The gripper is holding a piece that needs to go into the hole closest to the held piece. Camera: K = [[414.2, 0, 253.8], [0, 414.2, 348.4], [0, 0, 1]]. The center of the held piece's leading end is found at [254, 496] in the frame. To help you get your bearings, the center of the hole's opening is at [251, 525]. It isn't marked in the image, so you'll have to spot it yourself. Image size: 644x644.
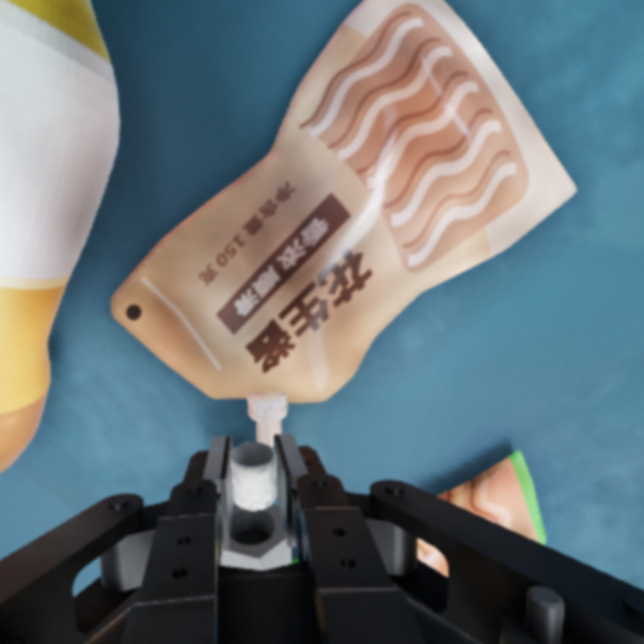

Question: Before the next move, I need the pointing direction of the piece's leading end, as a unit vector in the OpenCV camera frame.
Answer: [0.03, 0.92, 0.40]

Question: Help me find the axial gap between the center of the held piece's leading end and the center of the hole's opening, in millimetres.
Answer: 19

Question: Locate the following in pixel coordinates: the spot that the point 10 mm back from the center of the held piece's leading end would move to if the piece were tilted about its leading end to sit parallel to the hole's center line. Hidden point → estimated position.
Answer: [253, 474]

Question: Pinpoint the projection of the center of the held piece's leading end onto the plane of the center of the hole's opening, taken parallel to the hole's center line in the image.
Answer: [256, 535]

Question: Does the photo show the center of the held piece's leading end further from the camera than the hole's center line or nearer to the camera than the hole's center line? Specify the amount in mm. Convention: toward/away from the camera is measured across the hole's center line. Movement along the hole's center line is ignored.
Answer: 5 mm nearer

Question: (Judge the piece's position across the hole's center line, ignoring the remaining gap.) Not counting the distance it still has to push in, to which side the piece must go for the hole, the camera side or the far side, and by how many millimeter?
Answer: To the far side, 5 mm.

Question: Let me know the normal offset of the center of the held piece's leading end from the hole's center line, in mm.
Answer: 5
